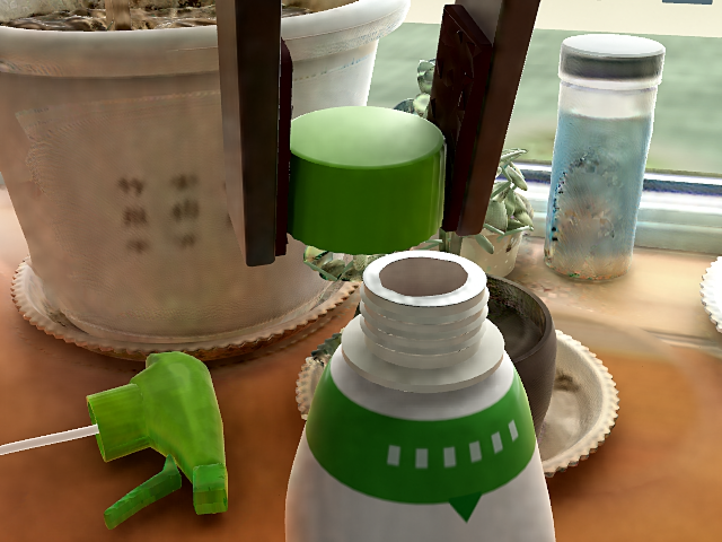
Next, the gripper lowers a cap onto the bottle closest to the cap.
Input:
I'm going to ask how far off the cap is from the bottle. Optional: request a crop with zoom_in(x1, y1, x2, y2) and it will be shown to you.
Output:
zoom_in(140, 60, 570, 490)
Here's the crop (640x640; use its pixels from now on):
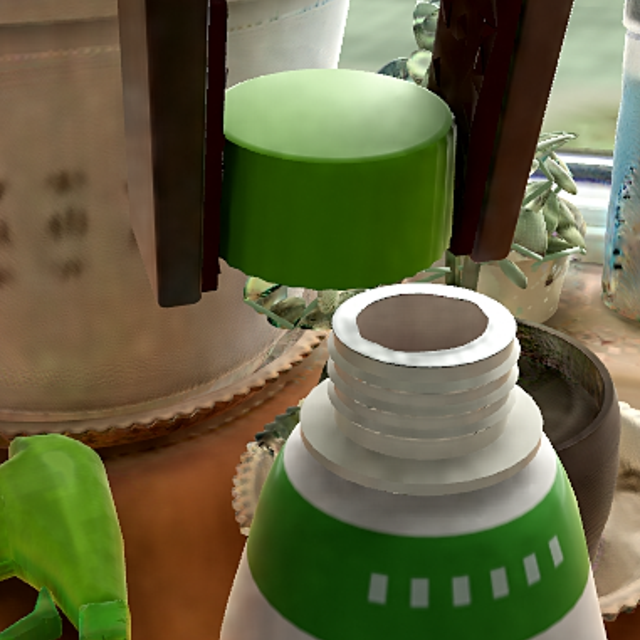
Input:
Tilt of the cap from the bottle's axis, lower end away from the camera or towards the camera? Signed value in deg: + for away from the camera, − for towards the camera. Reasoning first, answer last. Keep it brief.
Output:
If it were straight, the cap would be seen about 67° from end-on
It's seen about 63° from end-on
Its top leans 67 - 63 = 4° towards the camera, so its lower end points away from the camera
Answer: 4
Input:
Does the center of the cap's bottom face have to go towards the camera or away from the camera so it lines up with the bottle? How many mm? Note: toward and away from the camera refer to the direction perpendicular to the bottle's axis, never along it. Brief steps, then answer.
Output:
Lower end at x=328, y=229, bottle at x=423, y=322
Gap along the axis ≈ 15.7 mm
Pushed straight on, it lands at x=328, y=337
Its miss has a component of 16.8 px towards the camera
Scale that way ≈ 3.39 px/mm
Offset = 16.8 / 3.39 = 5.0 mm
Answer: 5.0 mm away
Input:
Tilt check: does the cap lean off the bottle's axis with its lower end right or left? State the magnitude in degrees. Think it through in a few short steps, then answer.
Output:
Lower end at x=328, y=229
10 mm back along its center line: x=329, y=157
If it were straight, that would be at x=328, y=155
The difference has a component of 2.1 px right
At about 8.02 px/mm, that's 2.1 / 8.02 = 0.3 mm
Its top leans asin(0.3 / 10) = 2° that way, so its lower end points left
Answer: 2 degrees left
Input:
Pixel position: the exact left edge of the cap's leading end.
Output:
x=205, y=224
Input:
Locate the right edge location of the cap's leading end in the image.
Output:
x=451, y=233
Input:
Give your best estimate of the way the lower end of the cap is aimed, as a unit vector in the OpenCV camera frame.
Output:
[-0.02, 0.86, 0.52]
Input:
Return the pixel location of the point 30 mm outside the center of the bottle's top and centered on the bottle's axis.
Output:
x=430, y=110
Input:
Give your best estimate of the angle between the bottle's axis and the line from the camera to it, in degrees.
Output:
63
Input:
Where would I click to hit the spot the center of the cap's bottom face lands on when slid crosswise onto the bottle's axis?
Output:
x=427, y=215
